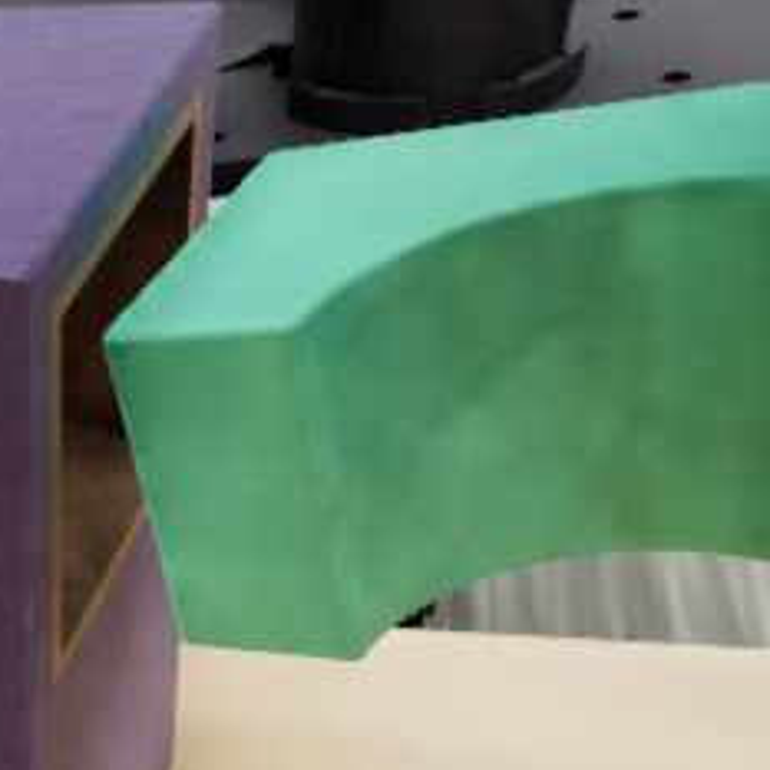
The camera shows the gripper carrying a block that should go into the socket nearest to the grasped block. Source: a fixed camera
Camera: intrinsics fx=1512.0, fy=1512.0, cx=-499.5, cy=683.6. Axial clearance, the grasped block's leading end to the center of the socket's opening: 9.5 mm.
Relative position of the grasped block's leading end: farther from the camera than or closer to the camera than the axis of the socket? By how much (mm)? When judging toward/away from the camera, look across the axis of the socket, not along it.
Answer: closer, 0.4 mm
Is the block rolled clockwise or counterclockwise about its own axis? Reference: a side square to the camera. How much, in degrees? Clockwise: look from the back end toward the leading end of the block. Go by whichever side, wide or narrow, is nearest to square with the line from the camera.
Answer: counterclockwise, 31.5°
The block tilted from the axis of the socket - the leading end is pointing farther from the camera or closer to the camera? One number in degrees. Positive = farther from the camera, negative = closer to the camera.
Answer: 15.4
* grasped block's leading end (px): (222, 399)
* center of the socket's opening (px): (127, 389)
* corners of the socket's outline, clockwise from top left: (194, 116), (176, 442), (61, 657), (60, 318)
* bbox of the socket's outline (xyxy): [60, 116, 194, 657]
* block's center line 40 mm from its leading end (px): (707, 389)
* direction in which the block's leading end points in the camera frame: [-0.63, -0.12, 0.77]
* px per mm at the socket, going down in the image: 9.7
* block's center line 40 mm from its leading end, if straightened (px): (708, 449)
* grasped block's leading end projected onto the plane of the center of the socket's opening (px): (126, 389)
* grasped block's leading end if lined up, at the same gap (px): (223, 399)
